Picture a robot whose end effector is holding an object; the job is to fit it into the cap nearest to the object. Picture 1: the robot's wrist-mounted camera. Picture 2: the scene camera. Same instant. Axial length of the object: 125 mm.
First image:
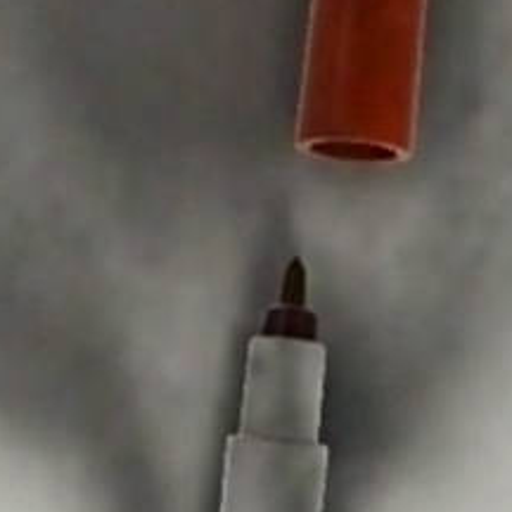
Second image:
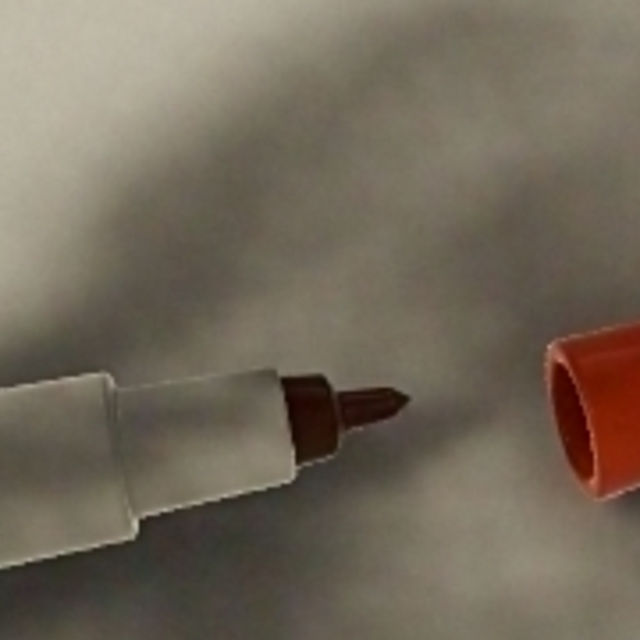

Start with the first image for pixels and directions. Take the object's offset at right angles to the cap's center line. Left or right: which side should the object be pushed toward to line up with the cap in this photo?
right
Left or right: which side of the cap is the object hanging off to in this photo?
left
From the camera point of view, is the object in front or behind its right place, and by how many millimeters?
In front, 1.8 mm
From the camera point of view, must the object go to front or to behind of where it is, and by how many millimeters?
To behind, 1.8 mm
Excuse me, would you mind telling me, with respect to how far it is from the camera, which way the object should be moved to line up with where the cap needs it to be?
Farther from the camera
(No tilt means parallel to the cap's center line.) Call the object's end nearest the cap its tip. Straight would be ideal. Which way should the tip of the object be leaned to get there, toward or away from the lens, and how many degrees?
Toward the lens, 5°
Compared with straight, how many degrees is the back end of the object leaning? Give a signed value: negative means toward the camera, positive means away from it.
-5°
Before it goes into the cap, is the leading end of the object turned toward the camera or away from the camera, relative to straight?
away
